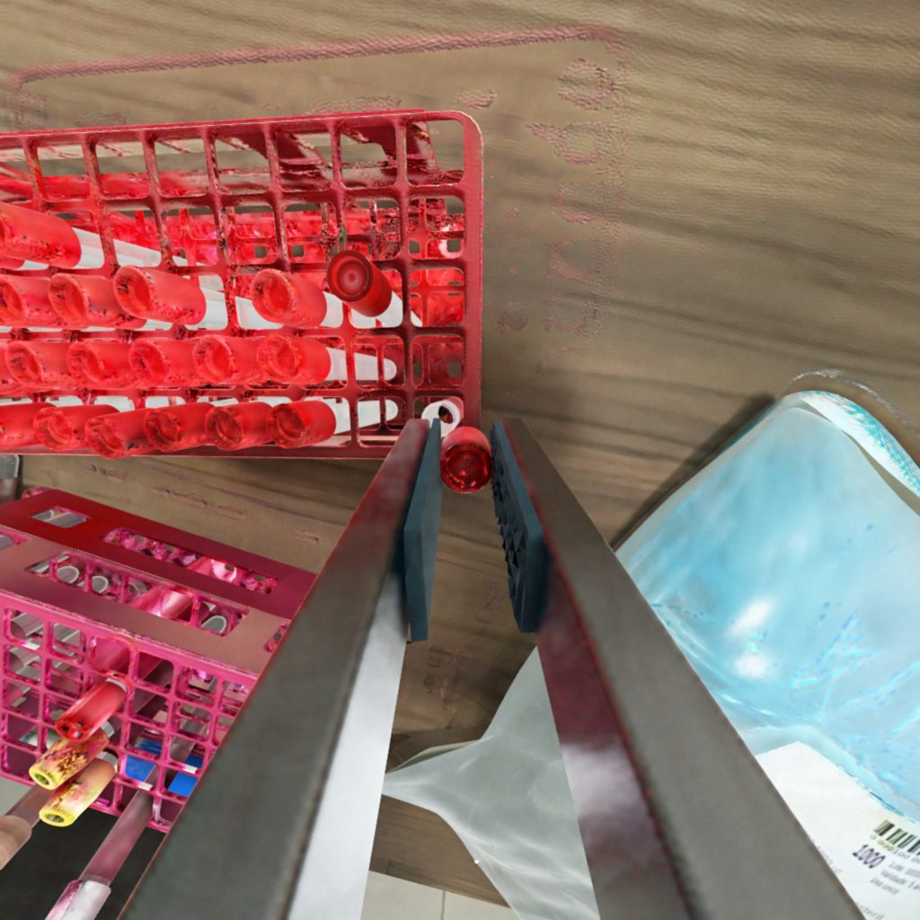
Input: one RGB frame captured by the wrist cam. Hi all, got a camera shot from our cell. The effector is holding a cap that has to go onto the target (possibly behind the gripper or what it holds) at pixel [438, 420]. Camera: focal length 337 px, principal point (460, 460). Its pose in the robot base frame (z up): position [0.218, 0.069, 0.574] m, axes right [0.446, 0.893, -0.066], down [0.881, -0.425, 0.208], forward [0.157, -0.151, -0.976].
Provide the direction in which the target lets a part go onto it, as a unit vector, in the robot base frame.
[0.00, 0.00, -1.00]
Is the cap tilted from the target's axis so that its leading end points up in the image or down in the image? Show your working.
Leading end at (465, 449)
10 mm back along its center line: (465, 461)
If it were straight, that would be at (463, 456)
The difference has a component of 4.9 px down in the image
At about 3.61 px/mm, that's 4.9 / 3.61 = 1.4 mm
Its rear end leans asin(1.4 / 10) = 8° that way, so its leading end points up in the image
Answer: up
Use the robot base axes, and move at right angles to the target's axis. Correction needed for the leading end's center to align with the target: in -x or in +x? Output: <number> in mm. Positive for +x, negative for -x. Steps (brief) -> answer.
Move right ≈ -8.9 mm, along [0.45, 0.89, 0.00]
Move down in the image ≈ -8.1 mm, along [0.89, -0.45, 0.00]
x: -8.9 × 0.45 + -8.1 × 0.89 = -11.2 mm
Answer: -11.2
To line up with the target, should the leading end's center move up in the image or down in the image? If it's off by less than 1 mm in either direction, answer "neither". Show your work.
Leading end at (465, 449), target at (438, 420)
Gap along the axis ≈ 8.0 mm
Pushed straight on, it lands at (466, 445)
Its miss has a component of 25.0 px down in the image
Scale that way ≈ 3.1 px/mm
Offset = 25.0 / 3.1 = 8.1 mm
Answer: up
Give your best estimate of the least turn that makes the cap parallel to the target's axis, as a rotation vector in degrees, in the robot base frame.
[0, -9, 0]
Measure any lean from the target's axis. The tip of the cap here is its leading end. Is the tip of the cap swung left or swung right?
It's swung left.
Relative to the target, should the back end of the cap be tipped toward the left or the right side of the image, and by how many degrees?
Toward the left side, 4 degrees
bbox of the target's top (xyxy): [421, 402, 456, 437]
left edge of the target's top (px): (421, 420)
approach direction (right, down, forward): [0.07, -0.21, 0.98]
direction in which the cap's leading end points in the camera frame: [0.00, -0.34, 0.94]
